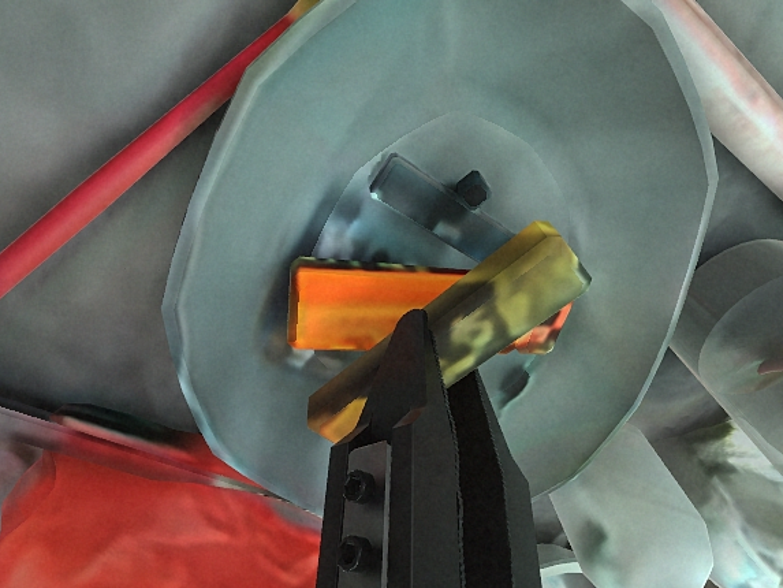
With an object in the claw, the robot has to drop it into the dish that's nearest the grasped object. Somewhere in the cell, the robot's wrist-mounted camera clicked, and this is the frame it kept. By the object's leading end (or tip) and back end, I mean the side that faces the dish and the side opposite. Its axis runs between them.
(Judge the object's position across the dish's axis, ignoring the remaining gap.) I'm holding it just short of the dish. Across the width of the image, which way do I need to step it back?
To the right.
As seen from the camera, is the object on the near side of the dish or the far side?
near
